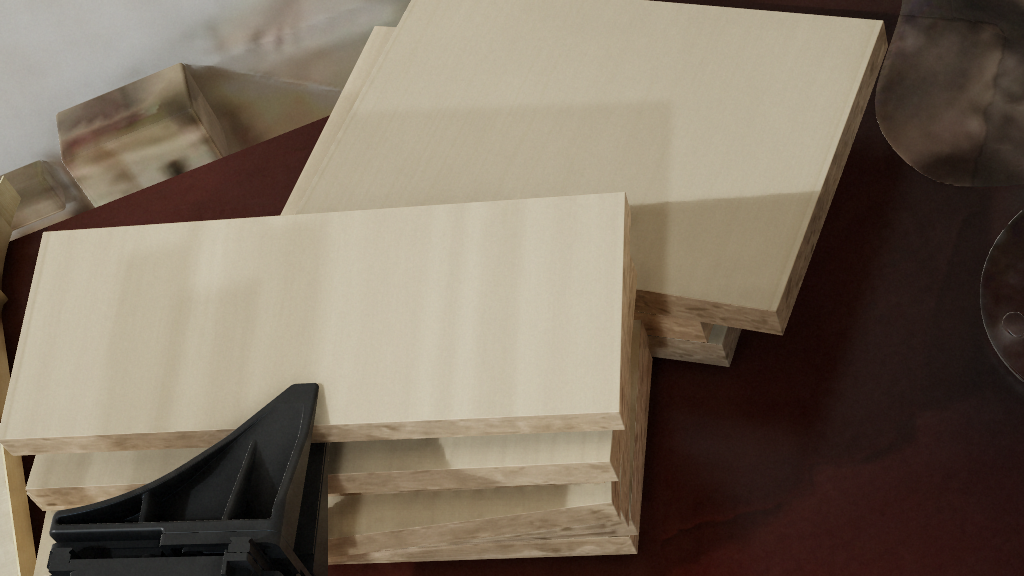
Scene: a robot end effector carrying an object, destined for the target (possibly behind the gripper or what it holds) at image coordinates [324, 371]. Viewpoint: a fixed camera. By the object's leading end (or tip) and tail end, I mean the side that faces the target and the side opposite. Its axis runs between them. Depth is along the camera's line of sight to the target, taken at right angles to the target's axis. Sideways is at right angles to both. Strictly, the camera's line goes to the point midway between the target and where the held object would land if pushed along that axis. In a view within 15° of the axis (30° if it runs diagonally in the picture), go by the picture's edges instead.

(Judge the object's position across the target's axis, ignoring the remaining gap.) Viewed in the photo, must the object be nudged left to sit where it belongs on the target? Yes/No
Yes
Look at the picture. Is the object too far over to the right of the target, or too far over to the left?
right
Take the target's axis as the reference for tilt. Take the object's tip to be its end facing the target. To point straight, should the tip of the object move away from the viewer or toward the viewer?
toward
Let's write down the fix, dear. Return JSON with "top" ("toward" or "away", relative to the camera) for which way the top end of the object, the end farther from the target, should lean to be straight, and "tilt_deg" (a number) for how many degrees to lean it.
{"top": "away", "tilt_deg": 7}
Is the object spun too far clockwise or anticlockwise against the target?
anticlockwise
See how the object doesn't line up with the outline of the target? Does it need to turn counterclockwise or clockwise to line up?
clockwise
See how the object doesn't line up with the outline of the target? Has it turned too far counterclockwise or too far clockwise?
counterclockwise
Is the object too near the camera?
No
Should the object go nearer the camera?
Yes
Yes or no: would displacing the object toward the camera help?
Yes
